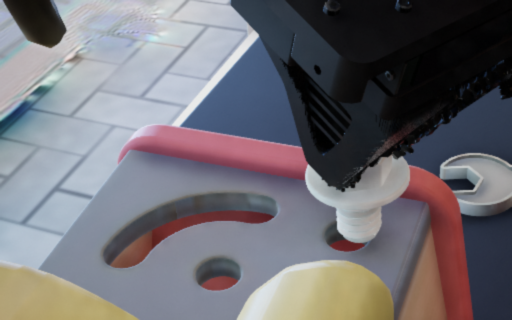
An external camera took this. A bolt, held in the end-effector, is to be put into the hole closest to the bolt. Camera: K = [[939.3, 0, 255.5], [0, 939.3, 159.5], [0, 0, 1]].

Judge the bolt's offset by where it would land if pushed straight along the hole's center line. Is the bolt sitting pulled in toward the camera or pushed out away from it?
Pulled in toward the camera, 1.5 mm.
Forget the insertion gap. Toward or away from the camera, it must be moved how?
Away from the camera
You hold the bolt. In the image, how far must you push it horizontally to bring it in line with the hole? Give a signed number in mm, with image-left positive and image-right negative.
+4.4 mm
